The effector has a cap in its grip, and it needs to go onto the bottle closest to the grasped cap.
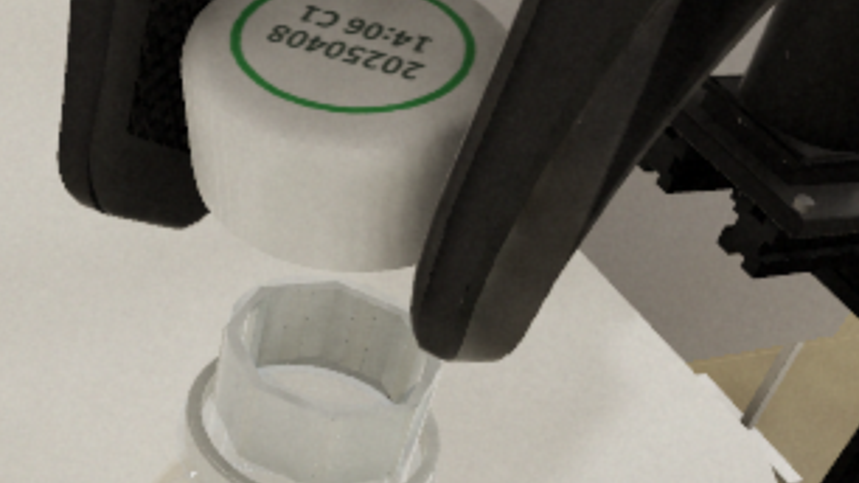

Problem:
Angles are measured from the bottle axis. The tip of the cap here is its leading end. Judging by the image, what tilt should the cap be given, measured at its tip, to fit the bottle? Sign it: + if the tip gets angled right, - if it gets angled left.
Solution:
-10°
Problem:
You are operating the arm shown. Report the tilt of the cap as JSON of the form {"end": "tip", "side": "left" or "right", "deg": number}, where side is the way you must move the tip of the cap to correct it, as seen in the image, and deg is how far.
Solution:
{"end": "tip", "side": "left", "deg": 10}
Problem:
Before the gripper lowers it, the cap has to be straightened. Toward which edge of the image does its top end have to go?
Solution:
Right
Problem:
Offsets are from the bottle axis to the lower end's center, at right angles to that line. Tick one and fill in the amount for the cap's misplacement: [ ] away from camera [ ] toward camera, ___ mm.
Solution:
Toward camera, 2.4 mm
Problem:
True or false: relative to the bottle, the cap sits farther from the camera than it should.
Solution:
False
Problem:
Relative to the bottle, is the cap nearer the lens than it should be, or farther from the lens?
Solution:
Nearer
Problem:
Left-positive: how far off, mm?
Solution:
2.5 mm
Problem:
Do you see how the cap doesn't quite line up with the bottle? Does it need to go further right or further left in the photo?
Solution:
It needs to go further right.
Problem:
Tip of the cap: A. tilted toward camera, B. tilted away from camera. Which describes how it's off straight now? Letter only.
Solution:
B
